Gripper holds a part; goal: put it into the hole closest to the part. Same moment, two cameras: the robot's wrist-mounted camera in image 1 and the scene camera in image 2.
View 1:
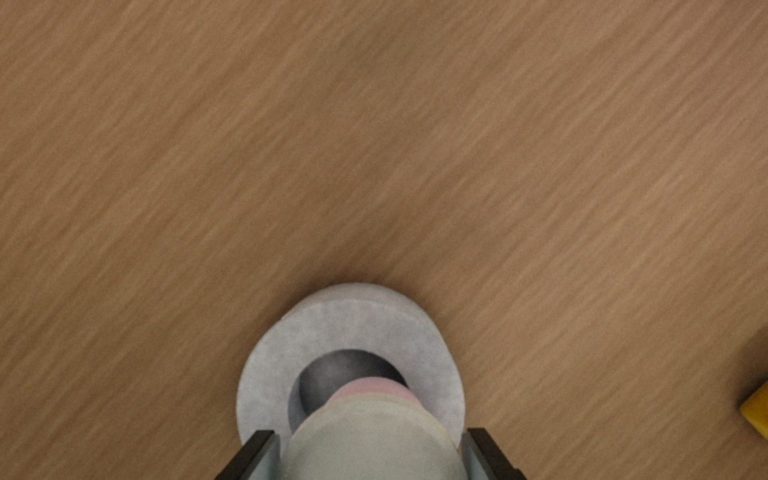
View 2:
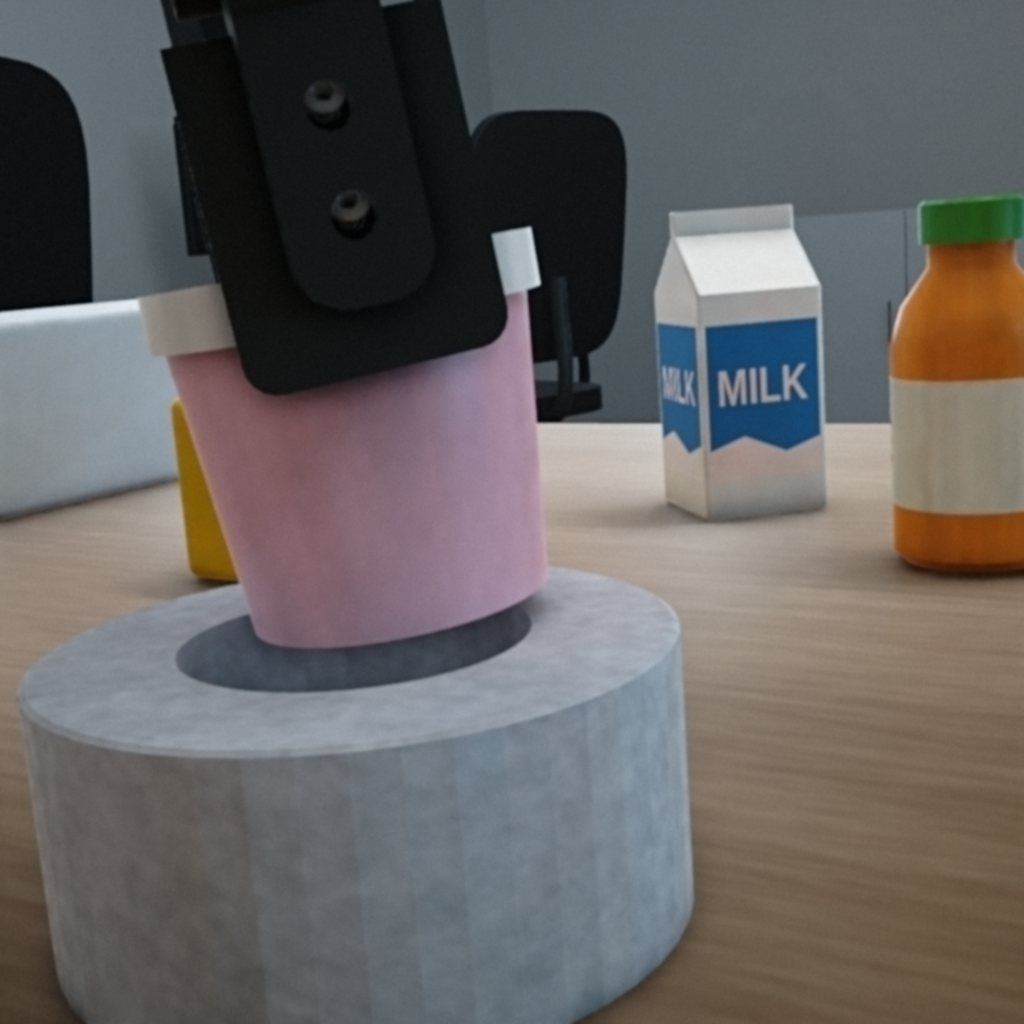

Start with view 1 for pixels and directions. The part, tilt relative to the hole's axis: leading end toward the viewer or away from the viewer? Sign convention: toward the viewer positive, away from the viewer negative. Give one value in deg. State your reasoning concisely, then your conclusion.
If it were straight, the part would be seen about 27° from end-on
It's seen about 21° from end-on
Its tail end leans 27 - 21 = 6° toward the viewer, so its leading end points away from the viewer
Answer: -6
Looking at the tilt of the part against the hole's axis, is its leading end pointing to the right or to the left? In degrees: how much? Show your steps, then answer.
Leading end at (373, 433)
30 mm back along its center line: (371, 469)
If it were straight, that would be at (370, 479)
The difference has a component of 0.0 px to the right
At about 3.08 px/mm, that's 0.0 / 3.08 = 0.0 mm
Its tail end leans asin(0.0 / 30) = 0° that way
Answer: 0°
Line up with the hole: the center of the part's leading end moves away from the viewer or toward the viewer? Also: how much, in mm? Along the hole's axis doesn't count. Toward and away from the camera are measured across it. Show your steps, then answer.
View 1: leading end at (373, 433), hole at (350, 410)
View 2: leading end at (402, 598), hole at (355, 635)
Let g be the gap along the axis, d the offset away from view 1's camera, and s the offset to the right in view 1
s ≈ 10.2 mm
In view 1 it looks 6.7 mm out along the axis: 0.41 g + 0.91 d - 0.06 s = 6.7
In view 2 it looks 4.8 mm out along the axis: 0.96 g - 0.01 d + 0.26 s = 4.8
Solving: g = 2.3 mm, d = 7.0 mm
Answer: 7.0 mm toward
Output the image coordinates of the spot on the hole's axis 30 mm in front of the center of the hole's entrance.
(342, 450)
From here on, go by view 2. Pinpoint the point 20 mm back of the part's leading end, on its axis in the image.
(376, 467)
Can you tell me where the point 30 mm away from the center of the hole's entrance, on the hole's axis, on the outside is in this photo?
(335, 425)
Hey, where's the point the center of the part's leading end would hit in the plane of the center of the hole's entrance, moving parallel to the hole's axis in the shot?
(403, 613)
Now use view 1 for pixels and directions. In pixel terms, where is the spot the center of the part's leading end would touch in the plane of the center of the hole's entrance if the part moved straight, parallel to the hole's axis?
(373, 430)
